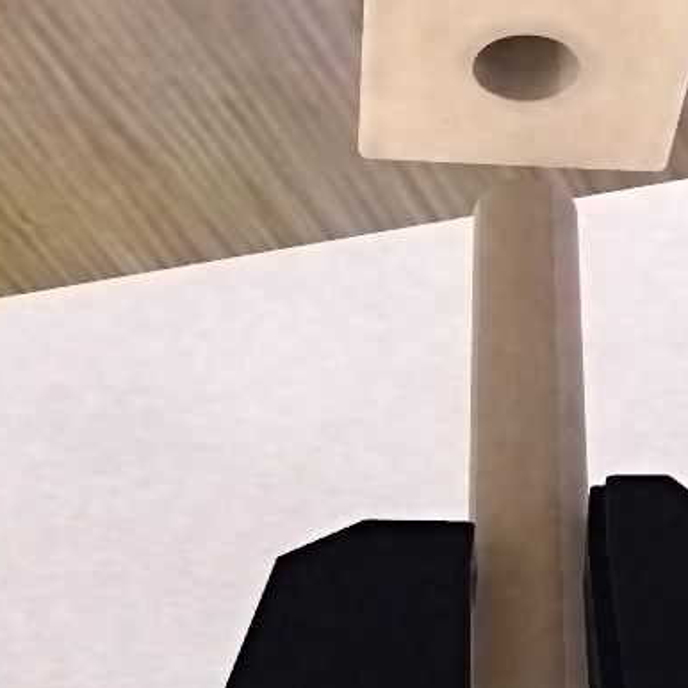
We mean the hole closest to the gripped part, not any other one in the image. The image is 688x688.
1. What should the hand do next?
Swing the gripped part's back end 9 deg farther from the camera, pivoting on its leading end. Then guide it straight in.
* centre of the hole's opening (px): (526, 69)
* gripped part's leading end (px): (525, 211)
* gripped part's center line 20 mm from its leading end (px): (527, 406)
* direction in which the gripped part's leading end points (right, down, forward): [0.05, -0.66, 0.75]
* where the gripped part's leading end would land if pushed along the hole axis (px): (521, 68)
